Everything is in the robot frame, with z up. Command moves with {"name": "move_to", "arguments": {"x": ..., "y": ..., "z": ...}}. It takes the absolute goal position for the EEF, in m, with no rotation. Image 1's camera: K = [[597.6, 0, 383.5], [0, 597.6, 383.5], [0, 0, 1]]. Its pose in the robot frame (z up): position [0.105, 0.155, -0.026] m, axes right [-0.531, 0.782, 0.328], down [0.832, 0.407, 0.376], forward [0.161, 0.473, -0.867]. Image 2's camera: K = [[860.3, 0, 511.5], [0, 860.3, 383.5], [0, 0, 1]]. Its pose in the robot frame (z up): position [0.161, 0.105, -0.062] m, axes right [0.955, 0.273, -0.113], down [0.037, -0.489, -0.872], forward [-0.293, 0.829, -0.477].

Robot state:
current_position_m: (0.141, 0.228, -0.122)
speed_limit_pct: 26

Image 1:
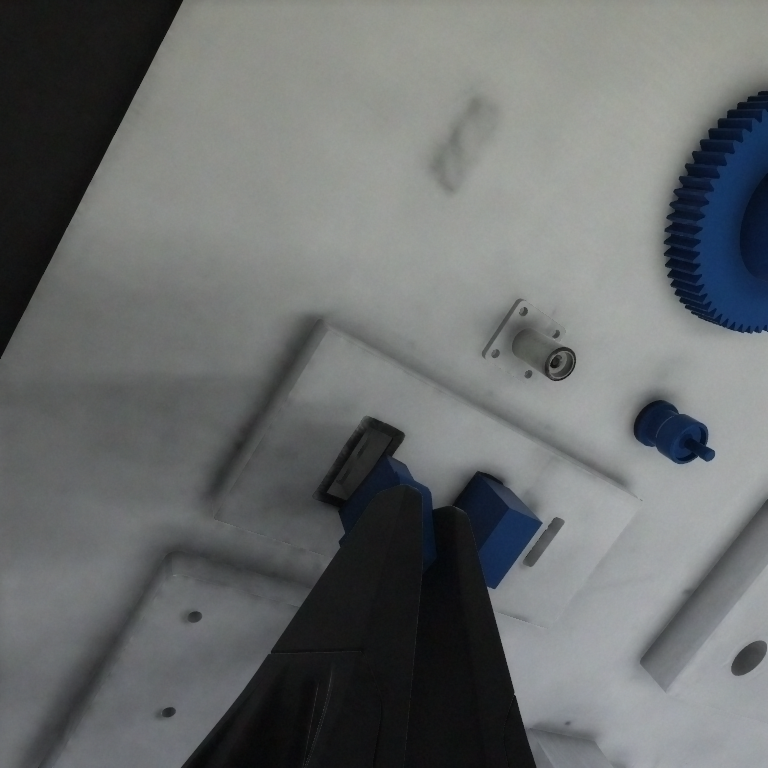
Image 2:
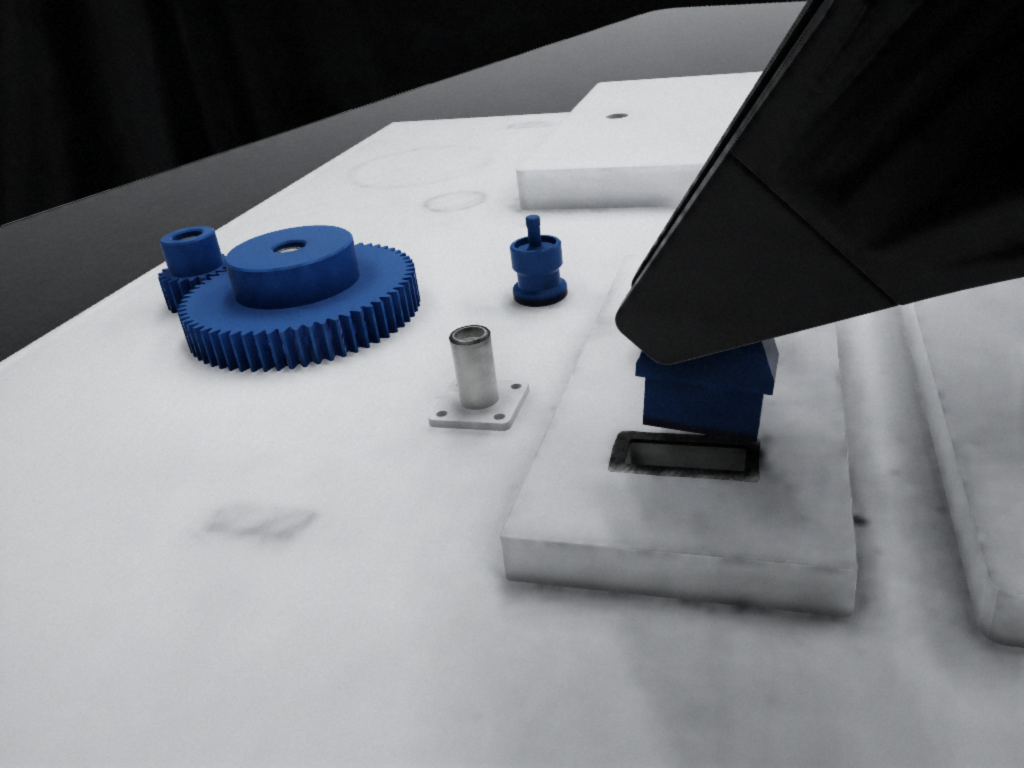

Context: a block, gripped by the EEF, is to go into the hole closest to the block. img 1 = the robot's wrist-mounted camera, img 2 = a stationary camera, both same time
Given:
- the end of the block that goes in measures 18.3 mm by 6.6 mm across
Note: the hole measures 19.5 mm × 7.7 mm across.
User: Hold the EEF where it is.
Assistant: {"name": "move_to", "arguments": {"x": 0.141, "y": 0.228, "z": -0.122}}
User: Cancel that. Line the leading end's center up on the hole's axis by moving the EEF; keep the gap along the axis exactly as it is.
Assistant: {"name": "move_to", "arguments": {"x": 0.139, "y": 0.225, "z": -0.122}}
